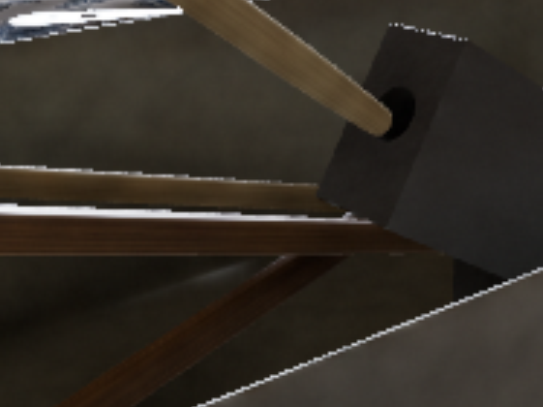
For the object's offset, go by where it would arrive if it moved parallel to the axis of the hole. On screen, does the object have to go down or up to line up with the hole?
Up
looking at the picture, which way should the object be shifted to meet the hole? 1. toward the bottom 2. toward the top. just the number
2
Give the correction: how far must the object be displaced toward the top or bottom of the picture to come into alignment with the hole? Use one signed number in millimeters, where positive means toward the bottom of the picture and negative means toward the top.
-1.8 mm
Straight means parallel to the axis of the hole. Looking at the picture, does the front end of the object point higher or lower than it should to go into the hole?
lower
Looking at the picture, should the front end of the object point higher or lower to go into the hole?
higher
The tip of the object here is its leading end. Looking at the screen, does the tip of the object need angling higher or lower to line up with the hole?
Higher
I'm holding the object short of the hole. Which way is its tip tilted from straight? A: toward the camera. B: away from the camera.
B
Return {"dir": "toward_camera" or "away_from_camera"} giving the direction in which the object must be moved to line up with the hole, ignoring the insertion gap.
{"dir": "away_from_camera"}
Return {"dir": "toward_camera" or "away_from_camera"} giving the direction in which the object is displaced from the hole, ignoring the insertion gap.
{"dir": "toward_camera"}
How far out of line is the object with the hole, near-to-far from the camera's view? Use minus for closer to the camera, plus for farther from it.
-4.7 mm
